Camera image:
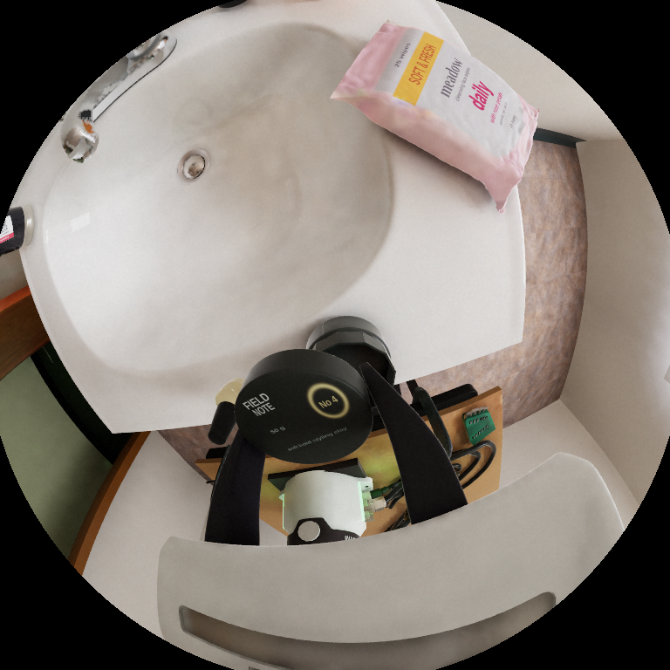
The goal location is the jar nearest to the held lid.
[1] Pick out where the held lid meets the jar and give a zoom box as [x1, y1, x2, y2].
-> [210, 250, 470, 510]
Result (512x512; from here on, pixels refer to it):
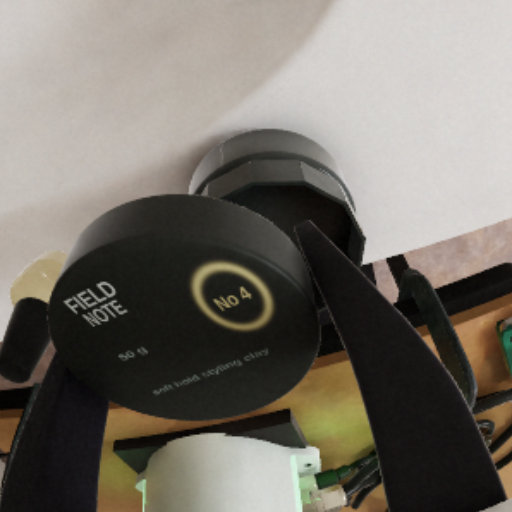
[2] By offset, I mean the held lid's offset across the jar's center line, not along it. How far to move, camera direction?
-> 10 mm away from the camera.
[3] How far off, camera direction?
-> 10 mm too close to the camera.
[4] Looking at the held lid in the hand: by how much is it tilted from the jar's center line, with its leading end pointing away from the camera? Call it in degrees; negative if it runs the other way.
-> 0
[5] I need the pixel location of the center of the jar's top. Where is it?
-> (274, 261)
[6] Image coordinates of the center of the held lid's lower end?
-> (186, 299)
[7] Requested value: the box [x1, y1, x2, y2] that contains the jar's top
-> [183, 180, 364, 324]
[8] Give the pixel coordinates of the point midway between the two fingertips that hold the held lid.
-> (195, 276)
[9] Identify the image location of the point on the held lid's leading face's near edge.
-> (176, 191)
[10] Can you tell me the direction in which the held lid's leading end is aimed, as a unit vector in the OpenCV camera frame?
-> [-0.03, -0.45, 0.89]
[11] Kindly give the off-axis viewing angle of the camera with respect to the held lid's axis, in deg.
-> 43 degrees
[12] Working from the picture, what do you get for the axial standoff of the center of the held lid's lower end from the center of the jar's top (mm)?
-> 30 mm
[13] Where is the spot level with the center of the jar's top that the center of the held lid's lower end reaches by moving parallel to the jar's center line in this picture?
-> (192, 240)
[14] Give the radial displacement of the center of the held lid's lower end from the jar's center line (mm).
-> 30 mm
